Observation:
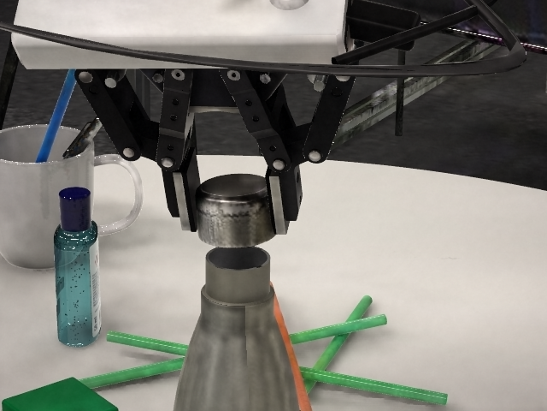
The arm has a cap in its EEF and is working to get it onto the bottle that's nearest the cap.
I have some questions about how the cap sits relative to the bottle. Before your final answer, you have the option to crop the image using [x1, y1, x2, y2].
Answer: [160, 140, 300, 280]
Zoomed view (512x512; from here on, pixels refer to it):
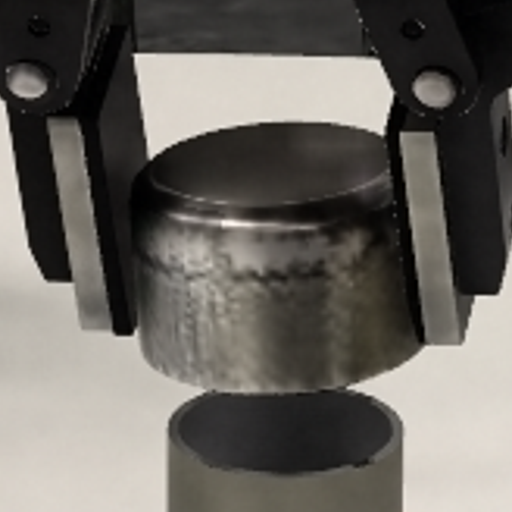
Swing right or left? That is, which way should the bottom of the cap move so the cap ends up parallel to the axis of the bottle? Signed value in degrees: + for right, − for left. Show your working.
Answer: Bottom at [286, 347]
20 mm back along its center line: [277, 207]
If it were straight, that would be at [287, 209]
The difference has a component of 9.9 px left
At about 7.51 px/mm, that's 9.9 / 7.51 = 1.3 mm
Its back end leans asin(1.3 / 20) = 4° that way, so its bottom points right
So: -4
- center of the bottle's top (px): [285, 427]
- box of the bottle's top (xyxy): [167, 380, 402, 476]
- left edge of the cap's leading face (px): [141, 356]
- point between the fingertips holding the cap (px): [294, 303]
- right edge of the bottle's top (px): [405, 428]
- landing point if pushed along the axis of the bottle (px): [286, 427]
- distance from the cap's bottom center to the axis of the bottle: 0.1 mm
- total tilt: 4°
